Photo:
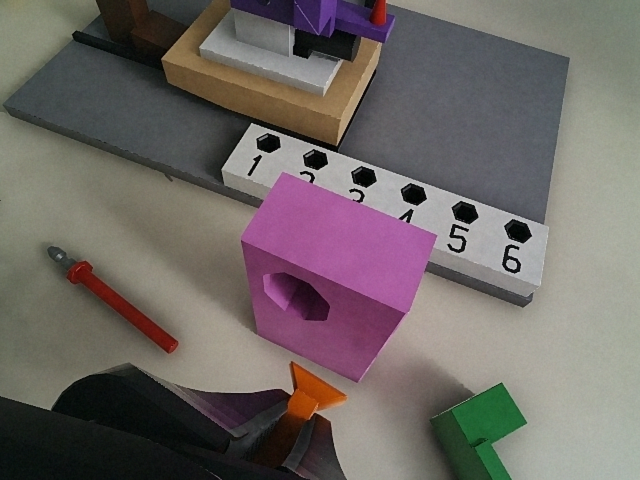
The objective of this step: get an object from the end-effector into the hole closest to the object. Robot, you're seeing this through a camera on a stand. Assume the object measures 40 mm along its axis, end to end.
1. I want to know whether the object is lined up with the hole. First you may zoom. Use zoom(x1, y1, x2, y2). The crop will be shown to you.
zoom(160, 170, 470, 480)
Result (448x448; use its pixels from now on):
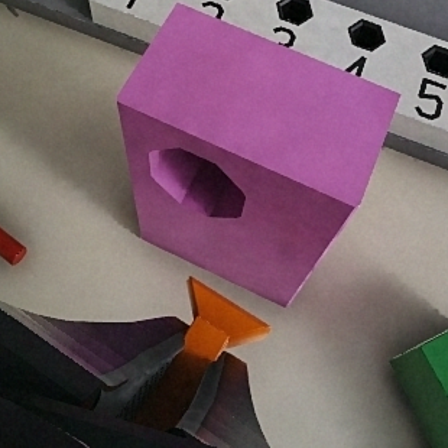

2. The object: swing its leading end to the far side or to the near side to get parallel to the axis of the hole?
Far side

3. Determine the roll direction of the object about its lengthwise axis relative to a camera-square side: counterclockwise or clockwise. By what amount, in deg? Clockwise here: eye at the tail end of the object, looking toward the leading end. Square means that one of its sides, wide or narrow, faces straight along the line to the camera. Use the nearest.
Counterclockwise, 3°

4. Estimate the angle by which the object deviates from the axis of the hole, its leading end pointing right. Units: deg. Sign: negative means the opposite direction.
6
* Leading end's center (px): (229, 304)
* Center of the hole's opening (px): (196, 185)
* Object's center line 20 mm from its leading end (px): (175, 397)
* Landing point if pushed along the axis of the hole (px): (267, 220)
